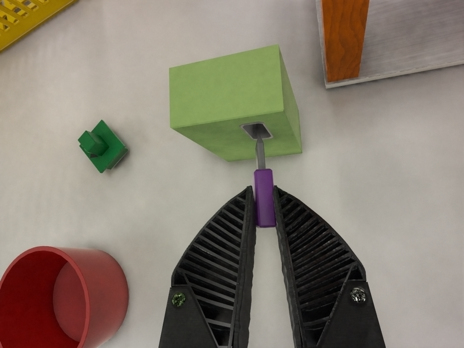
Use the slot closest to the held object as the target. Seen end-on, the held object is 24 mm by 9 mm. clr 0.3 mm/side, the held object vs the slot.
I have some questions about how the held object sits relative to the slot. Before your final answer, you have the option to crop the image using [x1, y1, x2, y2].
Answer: [160, 70, 340, 250]
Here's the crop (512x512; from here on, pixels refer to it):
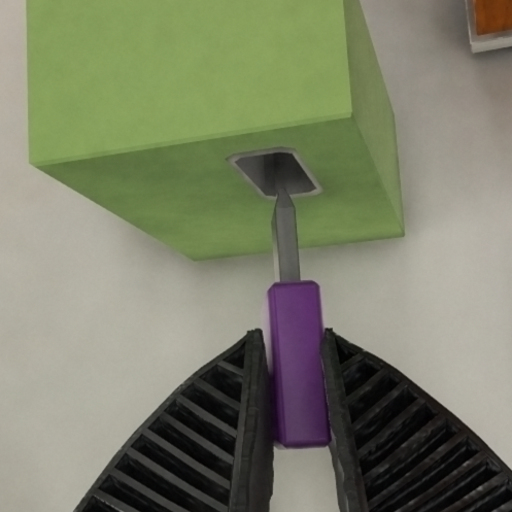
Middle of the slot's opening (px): x=277, y=176
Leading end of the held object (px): x=281, y=193
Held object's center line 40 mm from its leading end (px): x=298, y=419
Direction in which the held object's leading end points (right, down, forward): [-0.06, -0.98, 0.17]
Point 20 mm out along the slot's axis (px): x=285, y=289
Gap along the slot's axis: 1.6 mm
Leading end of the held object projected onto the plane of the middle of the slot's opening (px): x=280, y=185
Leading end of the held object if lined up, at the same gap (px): x=278, y=184
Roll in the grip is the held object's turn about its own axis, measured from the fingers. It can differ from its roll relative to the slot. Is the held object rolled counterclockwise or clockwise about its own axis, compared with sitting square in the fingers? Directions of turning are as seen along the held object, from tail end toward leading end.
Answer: Clockwise
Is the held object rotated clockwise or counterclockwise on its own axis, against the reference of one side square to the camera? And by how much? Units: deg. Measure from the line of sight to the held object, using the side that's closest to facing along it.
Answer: Clockwise, 5 deg
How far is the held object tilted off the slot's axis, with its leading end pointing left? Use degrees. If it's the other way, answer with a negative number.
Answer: 0
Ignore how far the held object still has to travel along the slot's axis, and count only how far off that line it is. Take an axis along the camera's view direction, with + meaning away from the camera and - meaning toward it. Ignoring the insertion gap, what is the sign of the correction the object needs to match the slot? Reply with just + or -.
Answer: -
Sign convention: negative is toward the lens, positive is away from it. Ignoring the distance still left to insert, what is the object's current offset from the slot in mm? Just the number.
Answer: 5.6
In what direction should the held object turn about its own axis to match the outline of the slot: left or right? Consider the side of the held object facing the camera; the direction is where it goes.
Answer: Left
